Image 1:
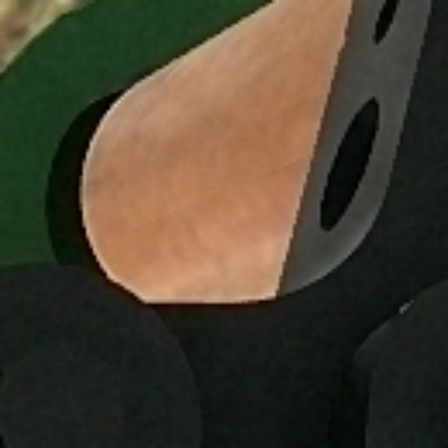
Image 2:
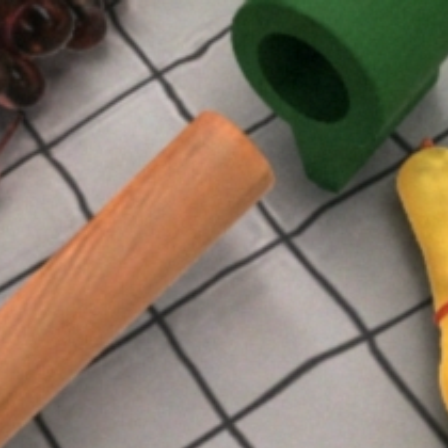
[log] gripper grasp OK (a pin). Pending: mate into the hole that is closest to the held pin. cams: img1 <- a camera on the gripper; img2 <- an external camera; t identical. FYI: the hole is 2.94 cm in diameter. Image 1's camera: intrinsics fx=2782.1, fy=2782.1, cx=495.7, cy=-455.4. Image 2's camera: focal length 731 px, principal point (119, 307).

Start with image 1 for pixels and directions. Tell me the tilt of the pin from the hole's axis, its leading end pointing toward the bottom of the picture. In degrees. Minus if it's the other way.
+4
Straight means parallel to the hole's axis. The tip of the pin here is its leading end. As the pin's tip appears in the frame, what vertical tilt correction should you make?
Tip tilted up
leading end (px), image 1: (206, 193)
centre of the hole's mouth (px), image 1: (182, 200)
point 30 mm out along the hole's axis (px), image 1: (212, 191)
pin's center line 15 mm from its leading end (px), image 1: (245, 176)
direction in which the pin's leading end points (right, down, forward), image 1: [-0.35, 0.31, 0.88]
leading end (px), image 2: (240, 146)
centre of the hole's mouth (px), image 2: (301, 79)
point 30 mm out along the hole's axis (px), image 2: (226, 162)
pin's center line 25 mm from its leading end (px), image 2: (168, 215)
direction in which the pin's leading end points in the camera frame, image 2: [0.72, -0.69, -0.02]
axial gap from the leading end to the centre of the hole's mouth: 24.6 mm
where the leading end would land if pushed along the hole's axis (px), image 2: (302, 79)
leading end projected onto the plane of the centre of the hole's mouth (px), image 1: (181, 200)
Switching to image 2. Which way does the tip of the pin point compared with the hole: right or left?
Right
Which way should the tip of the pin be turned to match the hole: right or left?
Left
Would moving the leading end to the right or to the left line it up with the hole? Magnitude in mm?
0.0 mm
